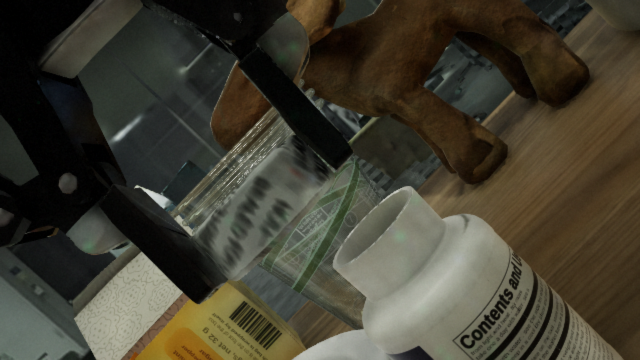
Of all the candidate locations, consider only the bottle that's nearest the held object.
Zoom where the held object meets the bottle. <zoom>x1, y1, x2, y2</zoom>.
<zoom>160, 70, 450, 360</zoom>
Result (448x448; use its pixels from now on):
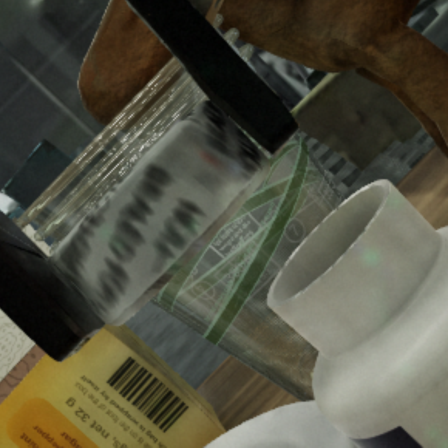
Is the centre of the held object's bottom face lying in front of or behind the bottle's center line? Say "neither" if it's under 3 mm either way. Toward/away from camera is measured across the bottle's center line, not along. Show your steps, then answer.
Leading end at (195,247), bottle at (327,241)
Gap along the axis ≈ 17.5 mm
Pushed straight on, it lands at (267,316)
Its miss has a component of 8.2 px toward the viewer
Scale that way ≈ 1.33 px/mm
Offset = 8.2 / 1.33 = 6.2 mm
Answer: in front
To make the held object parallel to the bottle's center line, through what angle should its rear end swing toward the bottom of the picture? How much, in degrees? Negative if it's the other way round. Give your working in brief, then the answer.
Leading end at (195,247)
10 mm back along its center line: (153,206)
If it were straight, that would be at (152,207)
The difference has a component of 0.9 px toward the top of the picture
At about 5.9 px/mm, that's 0.9 / 5.9 = 0.2 mm
Its rear end leans asin(0.2 / 10) = 1° that way, so its leading end points toward the bottom of the picture
Answer: 1
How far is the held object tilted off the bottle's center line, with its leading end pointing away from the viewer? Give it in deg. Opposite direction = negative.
-5
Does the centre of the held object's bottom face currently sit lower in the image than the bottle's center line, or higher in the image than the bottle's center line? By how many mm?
lower, 16.7 mm
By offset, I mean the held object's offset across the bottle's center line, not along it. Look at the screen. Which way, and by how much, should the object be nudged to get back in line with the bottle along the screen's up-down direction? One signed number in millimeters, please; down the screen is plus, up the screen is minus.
-16.7 mm
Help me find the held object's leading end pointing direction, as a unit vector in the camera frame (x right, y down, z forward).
[0.71, 0.70, 0.03]
